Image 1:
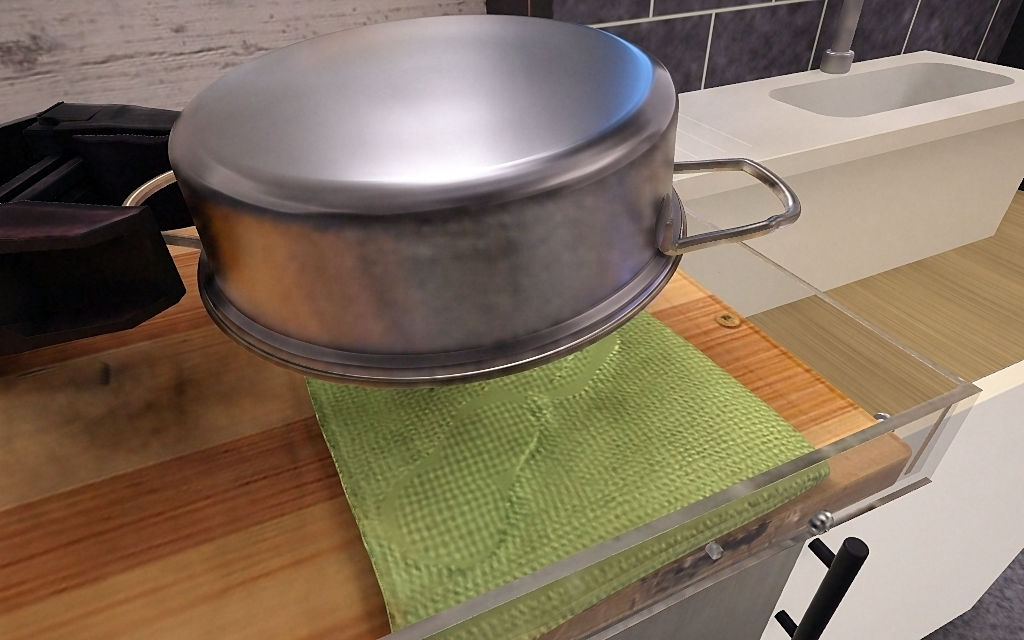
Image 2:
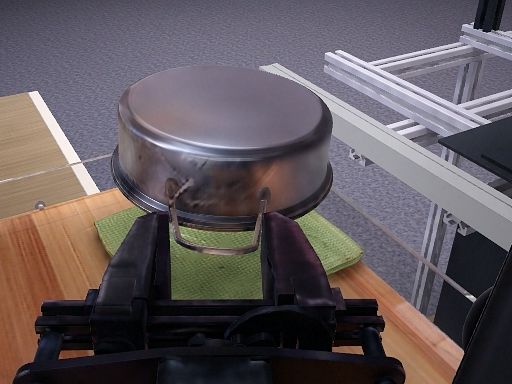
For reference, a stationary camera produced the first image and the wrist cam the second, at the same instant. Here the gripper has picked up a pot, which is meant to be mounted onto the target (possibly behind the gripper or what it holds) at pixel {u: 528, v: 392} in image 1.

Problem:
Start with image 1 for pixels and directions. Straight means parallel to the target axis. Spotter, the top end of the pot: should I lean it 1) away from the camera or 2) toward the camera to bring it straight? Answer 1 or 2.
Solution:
1
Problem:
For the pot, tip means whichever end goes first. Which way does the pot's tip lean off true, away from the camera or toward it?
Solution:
Away
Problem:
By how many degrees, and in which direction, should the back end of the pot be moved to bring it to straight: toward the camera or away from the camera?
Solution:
5.1°, away from the camera
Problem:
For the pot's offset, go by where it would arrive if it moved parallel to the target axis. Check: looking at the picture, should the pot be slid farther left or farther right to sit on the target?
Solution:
Farther right
